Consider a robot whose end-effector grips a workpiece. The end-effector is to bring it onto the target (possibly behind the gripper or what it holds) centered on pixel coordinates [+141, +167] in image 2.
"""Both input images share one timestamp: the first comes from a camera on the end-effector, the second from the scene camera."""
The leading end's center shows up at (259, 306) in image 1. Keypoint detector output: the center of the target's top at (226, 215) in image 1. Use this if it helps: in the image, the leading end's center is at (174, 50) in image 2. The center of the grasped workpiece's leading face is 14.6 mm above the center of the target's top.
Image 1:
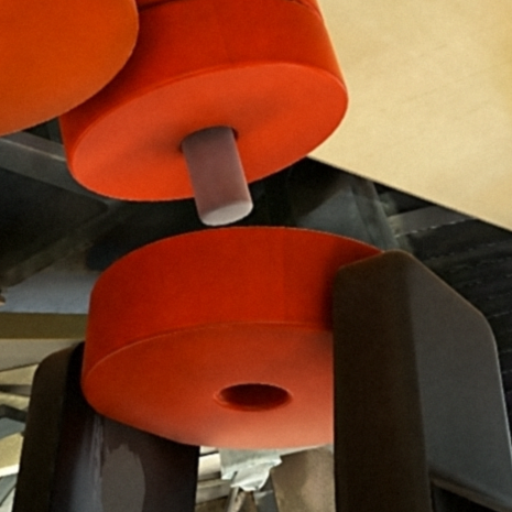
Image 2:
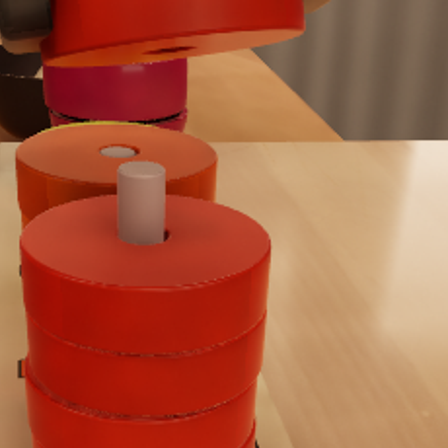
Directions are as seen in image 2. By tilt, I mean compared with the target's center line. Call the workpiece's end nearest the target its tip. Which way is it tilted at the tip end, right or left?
right

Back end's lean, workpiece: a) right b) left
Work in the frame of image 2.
b

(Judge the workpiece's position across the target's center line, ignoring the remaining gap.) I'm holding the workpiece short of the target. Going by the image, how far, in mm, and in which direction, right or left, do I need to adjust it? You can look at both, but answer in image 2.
4.5 mm, left

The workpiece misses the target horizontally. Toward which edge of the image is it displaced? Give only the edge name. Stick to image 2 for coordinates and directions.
right

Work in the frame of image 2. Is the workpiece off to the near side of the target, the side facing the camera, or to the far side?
far

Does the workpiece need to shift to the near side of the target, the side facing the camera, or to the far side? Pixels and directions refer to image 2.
near

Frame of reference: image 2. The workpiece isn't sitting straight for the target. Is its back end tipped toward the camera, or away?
Away

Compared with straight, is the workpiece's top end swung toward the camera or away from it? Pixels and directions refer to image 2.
The top end is swung away from the camera.
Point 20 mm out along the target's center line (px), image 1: (267, 371)
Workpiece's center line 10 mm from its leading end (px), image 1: (258, 394)
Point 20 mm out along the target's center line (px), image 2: (141, 17)
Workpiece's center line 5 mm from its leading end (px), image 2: (169, 12)
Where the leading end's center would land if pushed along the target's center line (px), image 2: (172, 152)
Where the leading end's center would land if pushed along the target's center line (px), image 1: (227, 188)

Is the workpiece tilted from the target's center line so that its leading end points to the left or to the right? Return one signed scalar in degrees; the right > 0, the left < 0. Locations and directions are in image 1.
14

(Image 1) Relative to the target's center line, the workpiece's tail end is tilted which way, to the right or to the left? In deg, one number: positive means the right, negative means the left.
-14
